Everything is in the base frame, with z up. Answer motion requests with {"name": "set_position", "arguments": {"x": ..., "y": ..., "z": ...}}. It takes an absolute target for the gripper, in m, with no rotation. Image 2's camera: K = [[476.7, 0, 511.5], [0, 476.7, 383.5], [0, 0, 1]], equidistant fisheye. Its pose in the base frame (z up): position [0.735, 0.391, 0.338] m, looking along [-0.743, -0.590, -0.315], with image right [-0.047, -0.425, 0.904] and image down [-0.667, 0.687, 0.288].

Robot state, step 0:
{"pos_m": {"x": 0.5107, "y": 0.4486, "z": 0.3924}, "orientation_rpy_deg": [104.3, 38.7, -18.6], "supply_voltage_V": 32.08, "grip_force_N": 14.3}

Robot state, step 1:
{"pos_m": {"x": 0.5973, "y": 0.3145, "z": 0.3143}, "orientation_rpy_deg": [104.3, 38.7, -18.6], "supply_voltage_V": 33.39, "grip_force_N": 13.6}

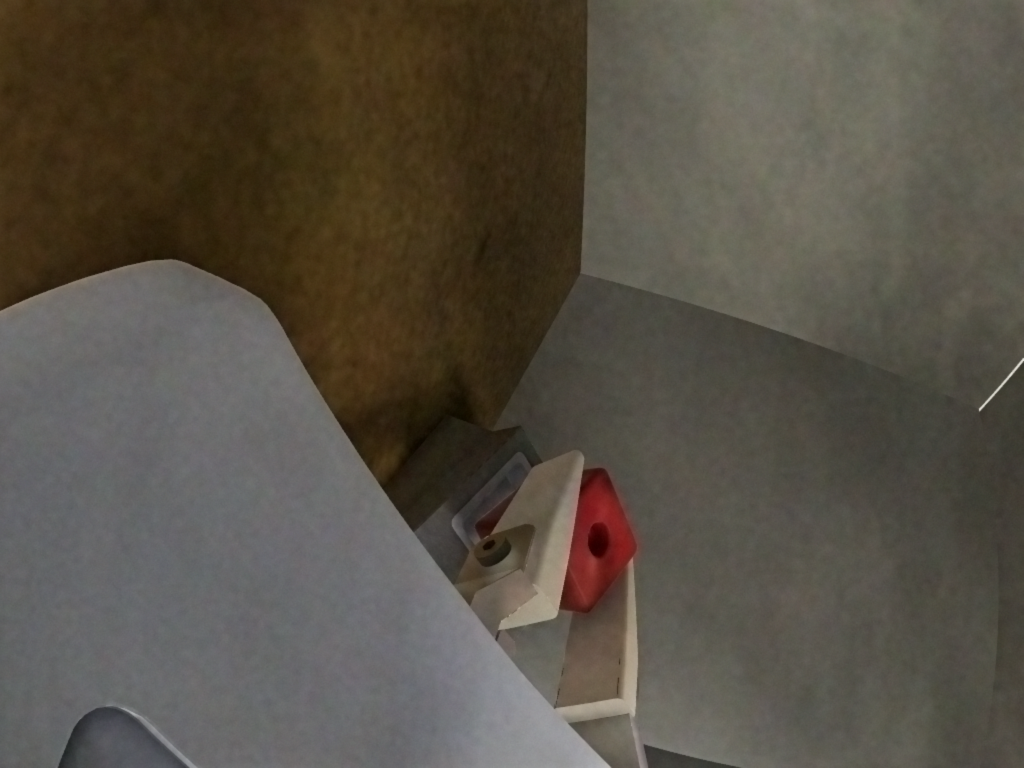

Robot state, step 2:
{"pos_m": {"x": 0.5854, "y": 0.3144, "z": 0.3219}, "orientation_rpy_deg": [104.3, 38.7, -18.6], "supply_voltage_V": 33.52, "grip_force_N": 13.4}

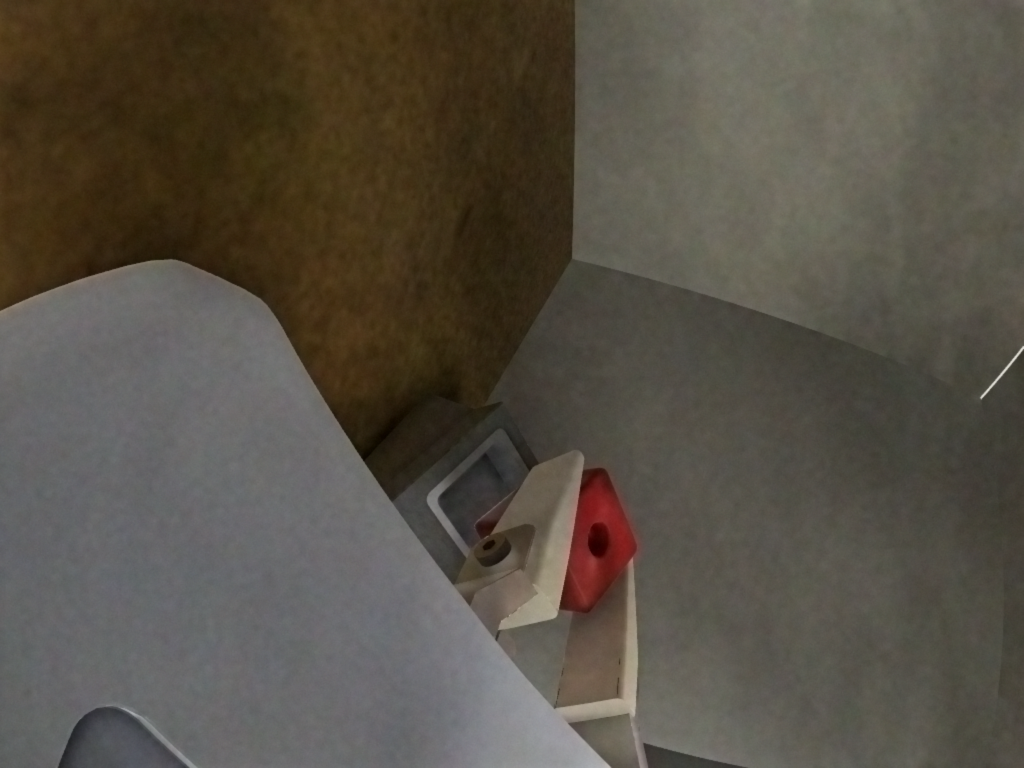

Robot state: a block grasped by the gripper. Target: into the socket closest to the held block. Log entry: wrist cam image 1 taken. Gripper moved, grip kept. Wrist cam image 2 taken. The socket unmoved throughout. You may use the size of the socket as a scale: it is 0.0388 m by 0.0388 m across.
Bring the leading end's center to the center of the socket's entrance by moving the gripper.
{"name": "set_position", "arguments": {"x": 0.5833, "y": 0.3063, "z": 0.3074}}
